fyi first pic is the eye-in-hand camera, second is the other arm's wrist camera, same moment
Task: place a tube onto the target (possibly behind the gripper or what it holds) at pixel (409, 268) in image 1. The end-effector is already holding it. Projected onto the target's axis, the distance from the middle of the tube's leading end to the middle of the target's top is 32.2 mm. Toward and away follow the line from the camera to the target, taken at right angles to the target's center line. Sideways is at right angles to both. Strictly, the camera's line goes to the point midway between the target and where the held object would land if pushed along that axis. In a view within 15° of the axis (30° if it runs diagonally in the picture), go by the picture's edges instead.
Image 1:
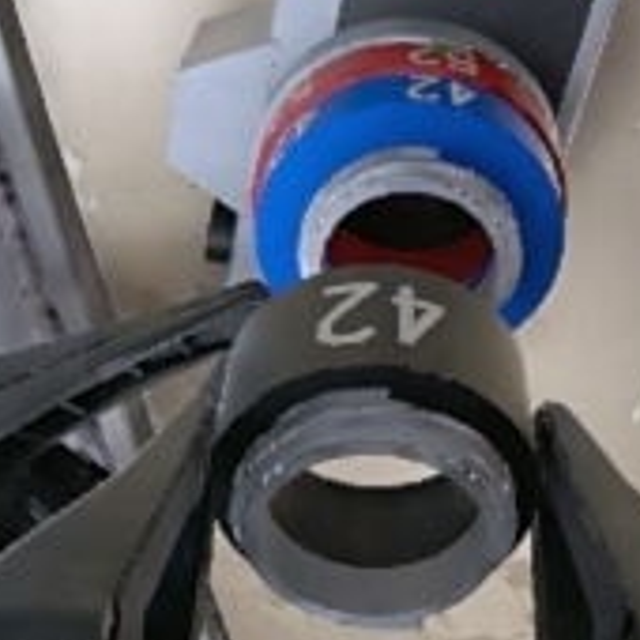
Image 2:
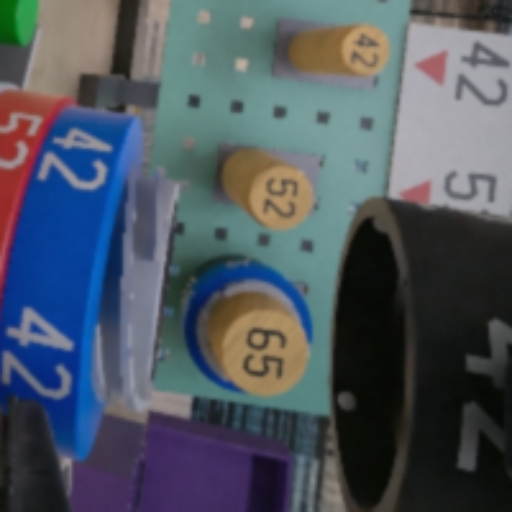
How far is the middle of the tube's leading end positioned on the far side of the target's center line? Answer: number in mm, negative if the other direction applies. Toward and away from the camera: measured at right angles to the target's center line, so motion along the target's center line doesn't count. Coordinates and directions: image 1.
+3.1

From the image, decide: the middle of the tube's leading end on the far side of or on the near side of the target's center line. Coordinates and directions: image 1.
far side

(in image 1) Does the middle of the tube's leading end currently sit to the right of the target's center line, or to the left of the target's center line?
left

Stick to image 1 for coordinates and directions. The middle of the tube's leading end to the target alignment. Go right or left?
right

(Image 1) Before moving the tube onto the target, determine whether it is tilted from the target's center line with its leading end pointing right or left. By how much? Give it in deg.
1 degree left

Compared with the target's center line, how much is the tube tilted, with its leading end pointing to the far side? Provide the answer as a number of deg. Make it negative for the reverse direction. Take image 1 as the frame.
0
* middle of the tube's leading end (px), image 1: (376, 389)
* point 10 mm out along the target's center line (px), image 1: (408, 299)
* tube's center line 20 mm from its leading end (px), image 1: (374, 470)
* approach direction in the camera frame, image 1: [0.02, -0.65, 0.76]
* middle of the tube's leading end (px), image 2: (361, 351)
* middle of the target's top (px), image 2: (164, 287)
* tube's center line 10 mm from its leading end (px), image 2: (429, 366)
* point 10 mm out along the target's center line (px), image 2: (221, 299)
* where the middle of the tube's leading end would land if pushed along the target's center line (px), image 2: (161, 308)
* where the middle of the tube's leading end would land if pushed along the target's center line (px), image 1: (382, 281)
